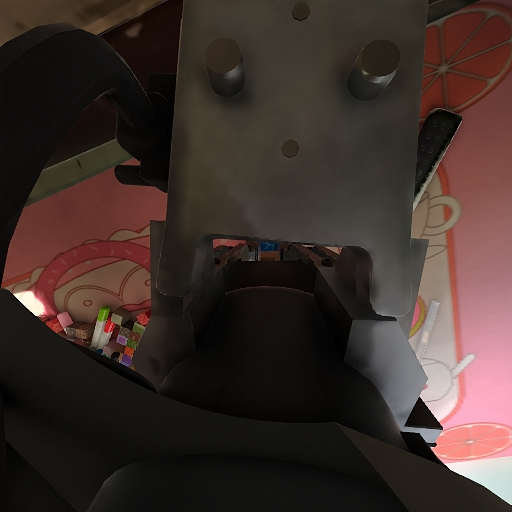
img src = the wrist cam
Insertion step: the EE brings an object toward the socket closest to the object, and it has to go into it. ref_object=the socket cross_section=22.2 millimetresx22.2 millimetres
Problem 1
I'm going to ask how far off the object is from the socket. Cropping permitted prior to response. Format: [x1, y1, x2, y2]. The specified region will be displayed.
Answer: [220, 210, 320, 310]
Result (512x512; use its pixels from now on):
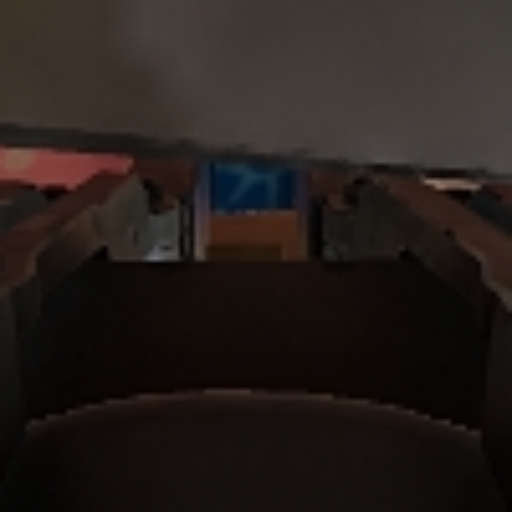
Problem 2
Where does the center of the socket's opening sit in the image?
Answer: (238, 254)
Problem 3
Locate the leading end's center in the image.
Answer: (246, 203)
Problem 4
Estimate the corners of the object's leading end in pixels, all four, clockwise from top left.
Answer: (193, 197), (275, 193), (304, 210), (214, 215)
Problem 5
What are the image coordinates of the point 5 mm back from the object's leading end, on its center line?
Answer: (246, 182)
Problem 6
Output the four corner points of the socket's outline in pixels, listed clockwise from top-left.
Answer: (194, 243), (282, 243), (287, 266), (188, 266)
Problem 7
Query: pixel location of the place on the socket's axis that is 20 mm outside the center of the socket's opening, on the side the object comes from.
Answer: (237, 171)
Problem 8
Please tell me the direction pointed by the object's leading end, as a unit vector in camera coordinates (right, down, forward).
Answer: [0.01, 0.97, 0.24]
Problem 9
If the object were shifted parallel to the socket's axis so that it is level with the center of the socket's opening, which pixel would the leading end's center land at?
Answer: (246, 262)
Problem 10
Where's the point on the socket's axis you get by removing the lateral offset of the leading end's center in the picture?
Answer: (237, 198)
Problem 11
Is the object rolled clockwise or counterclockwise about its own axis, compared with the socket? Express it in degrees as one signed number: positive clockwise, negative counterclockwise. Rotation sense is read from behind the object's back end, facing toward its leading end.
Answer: -16
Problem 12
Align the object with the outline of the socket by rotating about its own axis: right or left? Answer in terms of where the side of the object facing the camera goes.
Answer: left
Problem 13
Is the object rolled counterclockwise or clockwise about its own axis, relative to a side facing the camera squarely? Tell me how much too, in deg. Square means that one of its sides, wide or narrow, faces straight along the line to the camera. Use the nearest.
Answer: counterclockwise, 16 degrees
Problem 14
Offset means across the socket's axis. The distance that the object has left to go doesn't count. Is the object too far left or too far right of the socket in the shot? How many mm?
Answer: Right, 2.0 mm
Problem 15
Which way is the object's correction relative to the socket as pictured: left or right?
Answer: Left
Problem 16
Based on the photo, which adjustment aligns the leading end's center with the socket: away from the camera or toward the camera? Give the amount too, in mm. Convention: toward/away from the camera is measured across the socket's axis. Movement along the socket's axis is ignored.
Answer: Hard to tell from this view: somewhere between 1.0 mm away and 22.0 mm away. A closer look or another angle would help.
